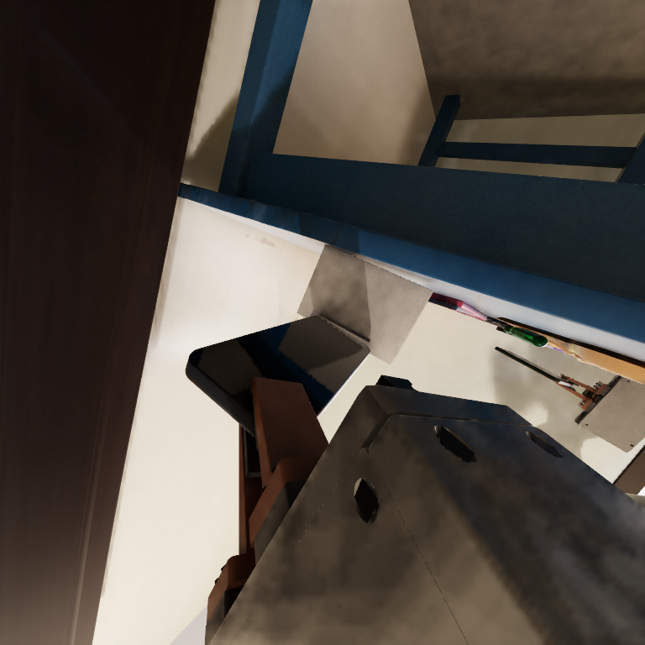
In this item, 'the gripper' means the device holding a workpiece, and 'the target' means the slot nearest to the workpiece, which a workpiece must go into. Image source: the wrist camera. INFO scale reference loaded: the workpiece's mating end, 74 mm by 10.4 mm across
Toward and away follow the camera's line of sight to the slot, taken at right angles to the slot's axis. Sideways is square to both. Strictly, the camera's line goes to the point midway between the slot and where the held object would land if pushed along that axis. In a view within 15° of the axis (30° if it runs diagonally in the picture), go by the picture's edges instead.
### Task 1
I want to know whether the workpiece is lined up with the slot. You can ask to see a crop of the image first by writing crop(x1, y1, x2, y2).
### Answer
crop(170, 240, 450, 520)
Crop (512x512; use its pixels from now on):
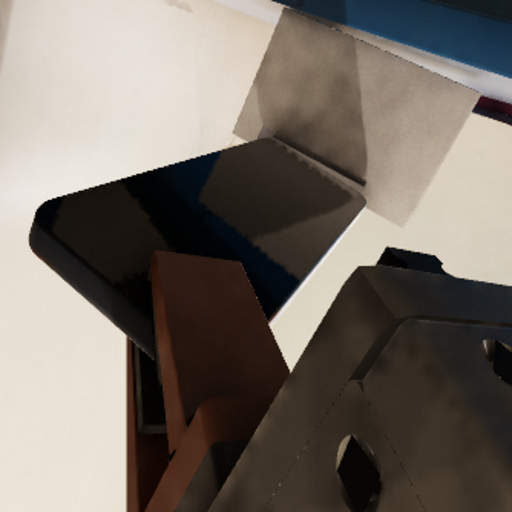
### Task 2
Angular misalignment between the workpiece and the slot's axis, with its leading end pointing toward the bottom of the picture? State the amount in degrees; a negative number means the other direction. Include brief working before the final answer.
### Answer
Leading end at (314, 173)
50 mm back along its center line: (282, 192)
If it were straight, that would be at (285, 188)
The difference has a component of 2.6 px toward the bottom of the picture
At about 1.98 px/mm, that's 2.6 / 1.98 = 1.3 mm
Its rear end leans asin(1.3 / 50) = 1° that way, so its leading end points toward the top of the picture
So: -1
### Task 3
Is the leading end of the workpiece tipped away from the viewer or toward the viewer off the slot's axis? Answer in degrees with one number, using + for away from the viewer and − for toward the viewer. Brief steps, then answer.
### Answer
Leading end at (314, 173)
50 mm back along its center line: (282, 192)
If it were straight, that would be at (285, 188)
The difference has a component of 4.6 px away from the viewer
At about 1.8 px/mm, that's 4.6 / 1.8 = 2.6 mm
Its rear end leans asin(2.6 / 50) = 3° that way, so its leading end points toward the viewer
So: -3
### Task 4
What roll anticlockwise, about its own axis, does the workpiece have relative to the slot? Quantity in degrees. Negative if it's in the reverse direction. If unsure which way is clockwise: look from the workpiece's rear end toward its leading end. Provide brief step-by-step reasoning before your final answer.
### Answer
Across its leading end, its midline runs from (273, 146) to (358, 200)
Matched to the slot, that would run from (272, 149) to (360, 198)
So it's rolled about 3° clockwise
So: -3
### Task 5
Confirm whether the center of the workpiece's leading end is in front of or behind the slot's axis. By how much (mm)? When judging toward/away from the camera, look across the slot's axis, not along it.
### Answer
0.5 mm in front
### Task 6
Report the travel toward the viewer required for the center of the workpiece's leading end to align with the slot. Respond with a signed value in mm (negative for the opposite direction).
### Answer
-0.5
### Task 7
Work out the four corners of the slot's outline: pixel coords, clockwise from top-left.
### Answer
(262, 125), (367, 181), (359, 197), (256, 140)
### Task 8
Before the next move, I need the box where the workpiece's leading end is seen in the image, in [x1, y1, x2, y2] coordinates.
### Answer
[270, 139, 363, 207]
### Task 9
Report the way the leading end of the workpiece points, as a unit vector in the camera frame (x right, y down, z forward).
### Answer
[0.40, -0.15, 0.90]
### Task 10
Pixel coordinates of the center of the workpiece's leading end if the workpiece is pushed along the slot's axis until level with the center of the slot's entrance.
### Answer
(315, 172)
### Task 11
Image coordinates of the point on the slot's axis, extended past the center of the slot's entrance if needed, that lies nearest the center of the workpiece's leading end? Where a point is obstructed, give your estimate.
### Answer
(308, 160)
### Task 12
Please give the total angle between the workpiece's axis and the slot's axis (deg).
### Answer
3
